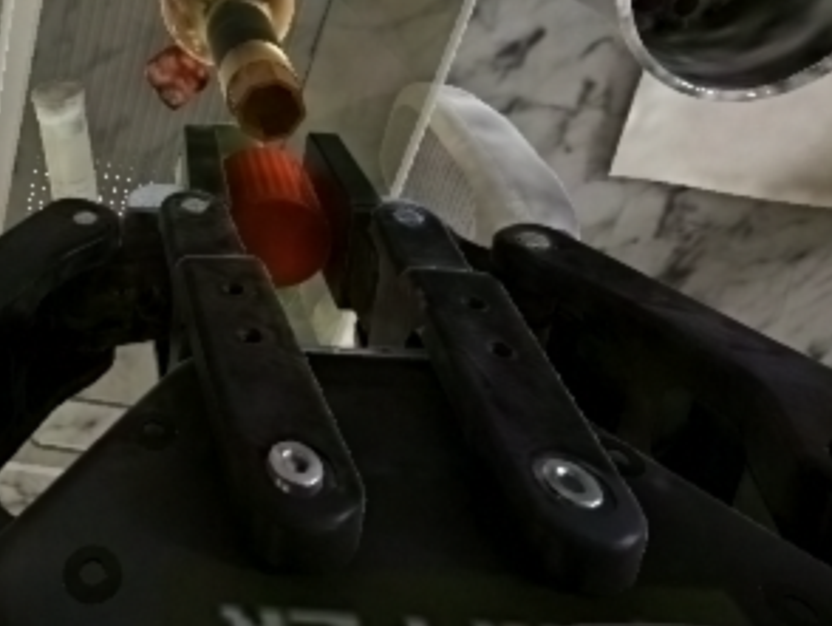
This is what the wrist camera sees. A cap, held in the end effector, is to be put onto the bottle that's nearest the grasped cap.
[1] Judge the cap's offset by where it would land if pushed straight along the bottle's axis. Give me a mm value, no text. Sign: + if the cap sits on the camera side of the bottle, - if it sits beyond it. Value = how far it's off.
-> -1.3
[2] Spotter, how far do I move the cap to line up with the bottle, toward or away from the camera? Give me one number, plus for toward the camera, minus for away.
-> +1.3 mm
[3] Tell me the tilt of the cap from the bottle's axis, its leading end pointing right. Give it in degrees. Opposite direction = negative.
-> 1
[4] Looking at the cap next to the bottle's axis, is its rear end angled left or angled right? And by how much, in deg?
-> Left, 1 degree
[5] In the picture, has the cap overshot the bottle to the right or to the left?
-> It has overshot to the left.
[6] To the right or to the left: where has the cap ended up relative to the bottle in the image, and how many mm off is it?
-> To the left, 8.7 mm
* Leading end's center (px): (258, 190)
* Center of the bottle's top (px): (270, 111)
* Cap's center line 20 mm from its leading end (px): (274, 249)
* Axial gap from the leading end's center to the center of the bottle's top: 29.7 mm
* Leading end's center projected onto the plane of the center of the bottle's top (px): (239, 125)
